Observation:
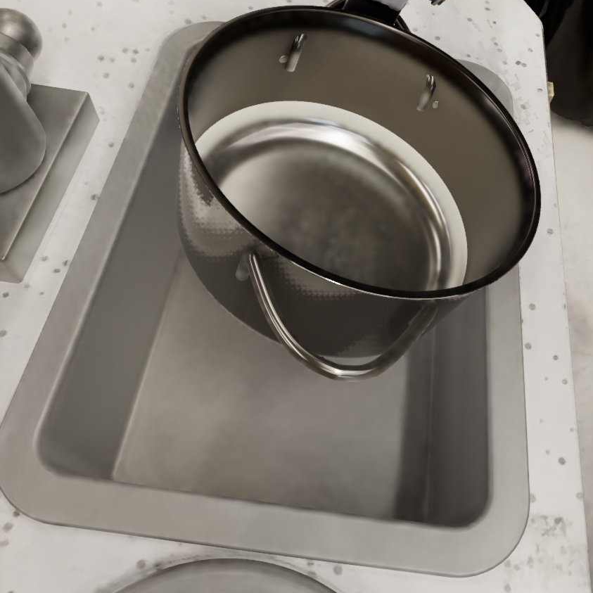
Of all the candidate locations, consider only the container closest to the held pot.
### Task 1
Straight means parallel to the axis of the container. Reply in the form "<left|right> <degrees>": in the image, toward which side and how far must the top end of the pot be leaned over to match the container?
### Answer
left 13.5
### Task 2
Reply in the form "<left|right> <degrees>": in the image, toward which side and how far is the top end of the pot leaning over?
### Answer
right 13.5
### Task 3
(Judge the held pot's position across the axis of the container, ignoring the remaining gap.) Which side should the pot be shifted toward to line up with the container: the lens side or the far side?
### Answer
the far side
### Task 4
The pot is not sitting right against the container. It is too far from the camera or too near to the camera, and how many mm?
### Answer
Too near to the camera, by 10.4 mm.
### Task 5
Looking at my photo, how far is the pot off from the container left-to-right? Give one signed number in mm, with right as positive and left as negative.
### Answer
+4.9 mm
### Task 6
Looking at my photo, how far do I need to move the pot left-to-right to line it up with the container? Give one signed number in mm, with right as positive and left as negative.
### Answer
-4.9 mm
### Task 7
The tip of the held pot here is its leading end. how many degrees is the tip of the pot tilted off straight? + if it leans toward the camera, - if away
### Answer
+3.7°
